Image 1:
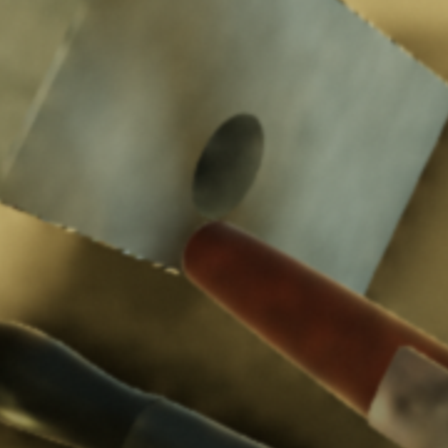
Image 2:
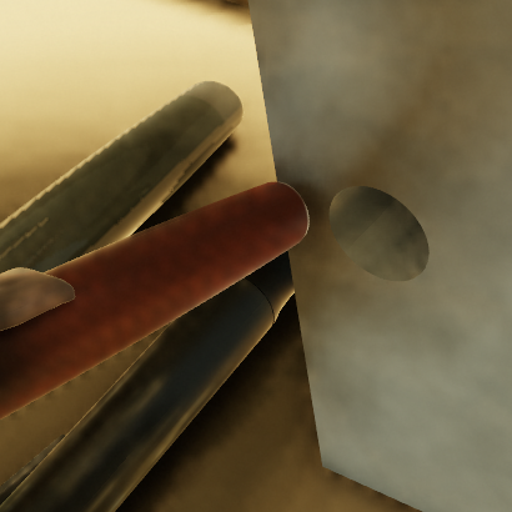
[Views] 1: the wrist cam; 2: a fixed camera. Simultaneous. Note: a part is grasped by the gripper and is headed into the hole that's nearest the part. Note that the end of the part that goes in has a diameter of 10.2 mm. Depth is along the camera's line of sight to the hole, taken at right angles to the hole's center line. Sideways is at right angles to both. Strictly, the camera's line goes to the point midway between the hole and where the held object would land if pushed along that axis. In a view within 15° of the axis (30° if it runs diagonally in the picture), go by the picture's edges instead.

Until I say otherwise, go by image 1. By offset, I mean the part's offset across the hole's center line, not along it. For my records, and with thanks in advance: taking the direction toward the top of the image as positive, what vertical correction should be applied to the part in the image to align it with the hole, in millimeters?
+9.6 mm
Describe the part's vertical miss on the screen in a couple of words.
Too far down
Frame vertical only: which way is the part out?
Toward the bottom
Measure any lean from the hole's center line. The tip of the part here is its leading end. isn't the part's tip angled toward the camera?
no
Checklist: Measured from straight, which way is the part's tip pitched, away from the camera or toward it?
The tip is pitched 13° away from the camera.
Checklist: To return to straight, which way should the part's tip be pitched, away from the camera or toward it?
The tip should be pitched 13° toward the camera.
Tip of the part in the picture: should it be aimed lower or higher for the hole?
lower
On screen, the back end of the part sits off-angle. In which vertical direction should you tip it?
Up
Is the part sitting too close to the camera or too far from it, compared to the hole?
Too close
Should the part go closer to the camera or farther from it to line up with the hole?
Farther
